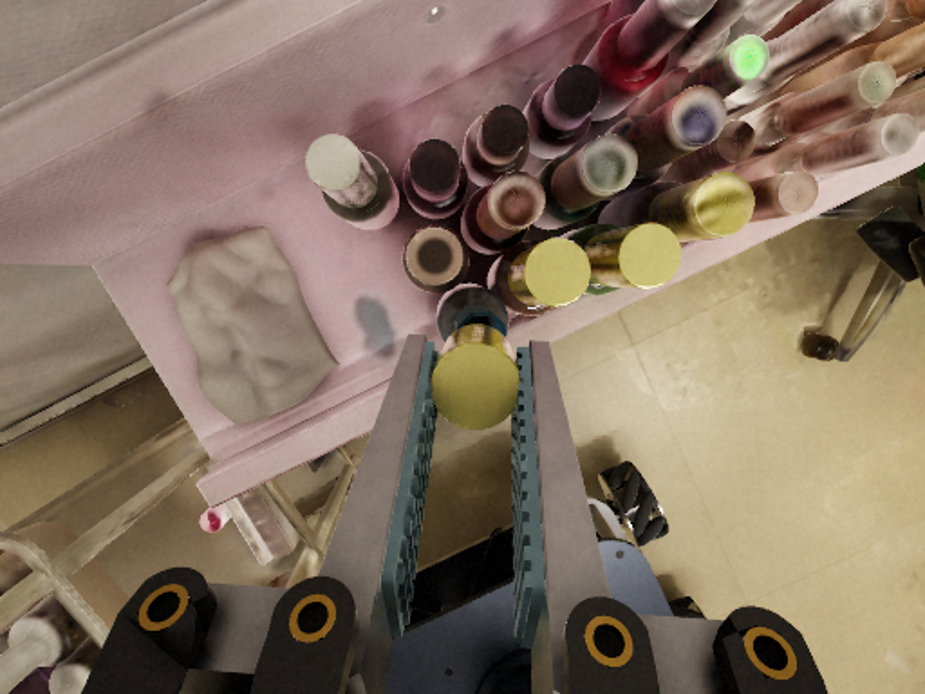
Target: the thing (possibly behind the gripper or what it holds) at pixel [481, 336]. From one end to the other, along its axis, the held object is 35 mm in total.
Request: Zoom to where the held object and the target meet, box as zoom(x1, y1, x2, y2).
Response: zoom(390, 280, 580, 470)
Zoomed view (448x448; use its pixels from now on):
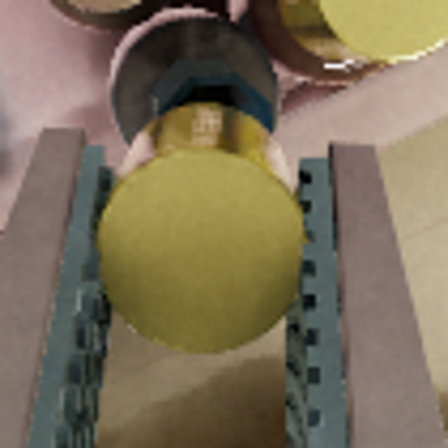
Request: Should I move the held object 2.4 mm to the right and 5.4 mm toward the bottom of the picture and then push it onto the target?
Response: No. That move goes the wrong way. Swing the held object's tail end 5° to the right, pivoting on its leading end. Shift the held object 2.4 mm to the right and 5.4 mm toward the top of the picture. Then slide it straight on.
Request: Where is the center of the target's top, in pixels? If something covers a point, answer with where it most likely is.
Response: [216, 131]
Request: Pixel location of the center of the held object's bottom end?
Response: [204, 186]
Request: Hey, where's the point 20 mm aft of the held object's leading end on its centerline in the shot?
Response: [202, 219]
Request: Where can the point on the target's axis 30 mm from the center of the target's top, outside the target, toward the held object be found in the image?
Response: [240, 168]
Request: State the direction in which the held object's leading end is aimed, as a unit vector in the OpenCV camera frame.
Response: [0.04, -0.16, 0.99]
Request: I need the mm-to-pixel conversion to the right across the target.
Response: 7.5
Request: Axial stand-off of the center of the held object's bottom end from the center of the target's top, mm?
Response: Unclear from nearly end-on: probably 0 to 15 mm. A side view would settle it.
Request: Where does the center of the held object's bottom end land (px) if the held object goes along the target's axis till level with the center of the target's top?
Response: [198, 172]
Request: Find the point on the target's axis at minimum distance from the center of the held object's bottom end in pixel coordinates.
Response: [223, 143]
